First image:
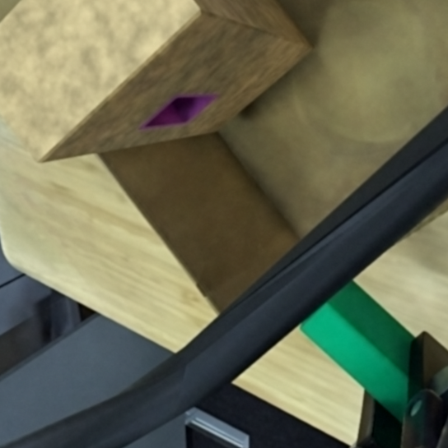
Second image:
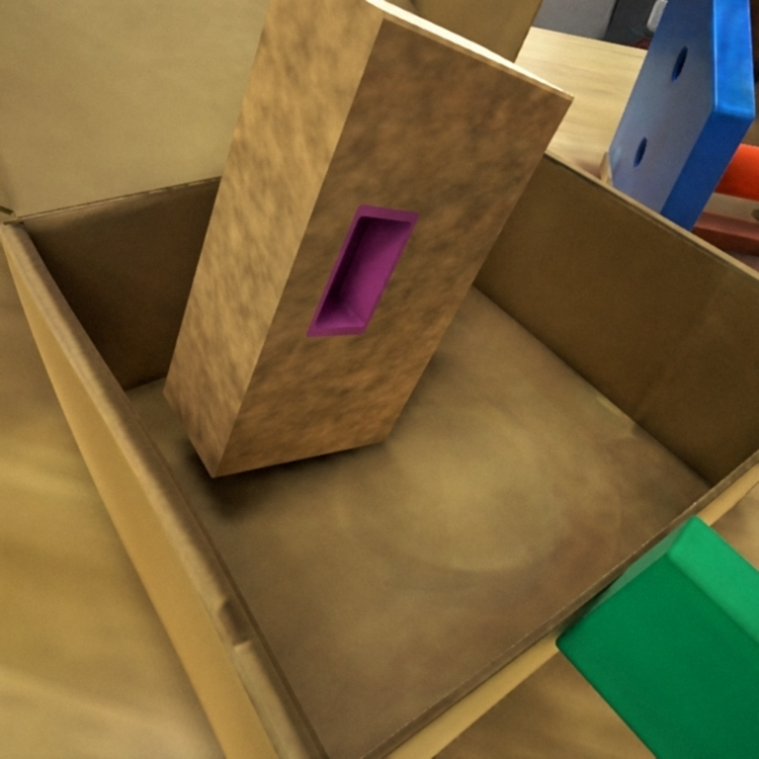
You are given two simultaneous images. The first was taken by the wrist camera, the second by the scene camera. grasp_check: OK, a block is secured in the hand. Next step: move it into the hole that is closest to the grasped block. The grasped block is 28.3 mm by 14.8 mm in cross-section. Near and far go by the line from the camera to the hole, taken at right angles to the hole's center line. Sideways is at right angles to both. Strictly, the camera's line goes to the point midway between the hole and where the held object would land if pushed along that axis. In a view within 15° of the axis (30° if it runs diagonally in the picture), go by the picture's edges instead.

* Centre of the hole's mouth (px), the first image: (181,110)
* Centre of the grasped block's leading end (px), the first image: (320,296)
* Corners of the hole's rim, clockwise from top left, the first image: (143,127), (177,97), (215,96), (186,122)
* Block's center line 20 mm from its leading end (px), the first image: (361,333)
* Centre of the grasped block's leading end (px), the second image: (621,579)
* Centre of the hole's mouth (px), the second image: (361,276)
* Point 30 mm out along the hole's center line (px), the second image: (441,356)
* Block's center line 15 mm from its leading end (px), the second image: (699,657)
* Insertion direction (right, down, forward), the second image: [-0.56, -0.64, 0.52]
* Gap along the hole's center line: 82.6 mm
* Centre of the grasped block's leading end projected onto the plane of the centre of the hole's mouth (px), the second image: (347,291)
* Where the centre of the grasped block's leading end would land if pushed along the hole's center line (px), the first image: (183,114)
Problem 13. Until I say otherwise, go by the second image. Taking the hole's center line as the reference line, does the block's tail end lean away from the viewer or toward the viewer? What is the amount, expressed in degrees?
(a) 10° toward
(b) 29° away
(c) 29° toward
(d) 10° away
d
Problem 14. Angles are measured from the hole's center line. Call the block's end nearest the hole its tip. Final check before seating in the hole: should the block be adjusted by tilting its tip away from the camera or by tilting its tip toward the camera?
It should be adjusted by tilting its tip 10° away from the camera.
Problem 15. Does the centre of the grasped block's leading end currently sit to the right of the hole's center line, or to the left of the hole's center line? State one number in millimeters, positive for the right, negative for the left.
-4.8
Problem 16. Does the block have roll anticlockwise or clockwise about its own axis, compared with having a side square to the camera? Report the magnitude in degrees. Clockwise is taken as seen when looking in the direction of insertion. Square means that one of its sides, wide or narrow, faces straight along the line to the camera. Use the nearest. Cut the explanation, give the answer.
Anticlockwise, 35°
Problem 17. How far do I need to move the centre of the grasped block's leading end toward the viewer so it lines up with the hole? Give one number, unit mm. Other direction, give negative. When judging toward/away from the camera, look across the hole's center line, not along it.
+0.3
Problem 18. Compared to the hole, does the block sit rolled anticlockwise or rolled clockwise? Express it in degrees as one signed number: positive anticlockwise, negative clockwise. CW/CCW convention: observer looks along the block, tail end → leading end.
+2
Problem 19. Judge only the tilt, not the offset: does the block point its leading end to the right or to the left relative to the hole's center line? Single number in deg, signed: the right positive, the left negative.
-1
